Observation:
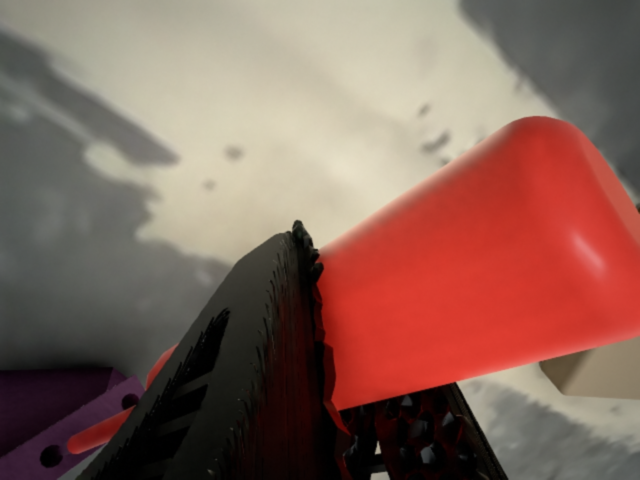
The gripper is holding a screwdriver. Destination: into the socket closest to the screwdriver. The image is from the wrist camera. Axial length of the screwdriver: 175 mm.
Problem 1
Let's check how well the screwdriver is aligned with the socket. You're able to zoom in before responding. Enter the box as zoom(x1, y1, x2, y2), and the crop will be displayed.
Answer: zoom(20, 380, 120, 480)
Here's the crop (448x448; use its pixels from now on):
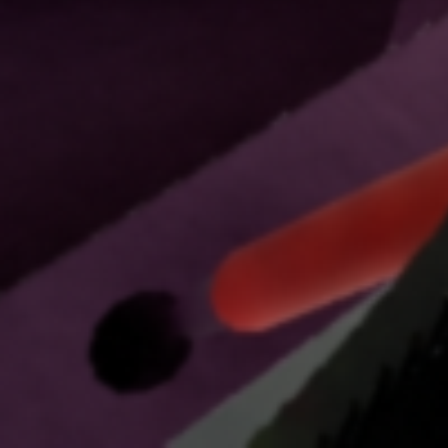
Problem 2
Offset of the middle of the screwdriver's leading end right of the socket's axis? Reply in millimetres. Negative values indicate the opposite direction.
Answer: 1.3
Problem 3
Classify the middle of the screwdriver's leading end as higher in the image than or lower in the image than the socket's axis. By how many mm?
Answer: Higher, 1.2 mm
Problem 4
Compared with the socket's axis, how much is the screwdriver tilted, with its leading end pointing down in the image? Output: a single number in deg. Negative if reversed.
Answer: 0
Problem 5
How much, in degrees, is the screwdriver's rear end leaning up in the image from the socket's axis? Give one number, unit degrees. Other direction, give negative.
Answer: 0
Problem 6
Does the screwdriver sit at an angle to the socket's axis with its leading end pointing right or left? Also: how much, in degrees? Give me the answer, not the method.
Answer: Left, 1°
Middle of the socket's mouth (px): (143, 341)
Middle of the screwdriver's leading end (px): (194, 313)
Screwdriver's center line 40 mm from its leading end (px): (390, 226)
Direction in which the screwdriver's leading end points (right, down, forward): [-0.67, 0.43, 0.61]
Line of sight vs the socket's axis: 14°
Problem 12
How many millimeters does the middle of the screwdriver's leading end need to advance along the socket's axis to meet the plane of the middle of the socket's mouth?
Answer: Unclear from nearly end-on: probably 0 to 16 mm. A look from the side would settle it.
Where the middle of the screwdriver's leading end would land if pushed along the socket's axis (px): (166, 326)
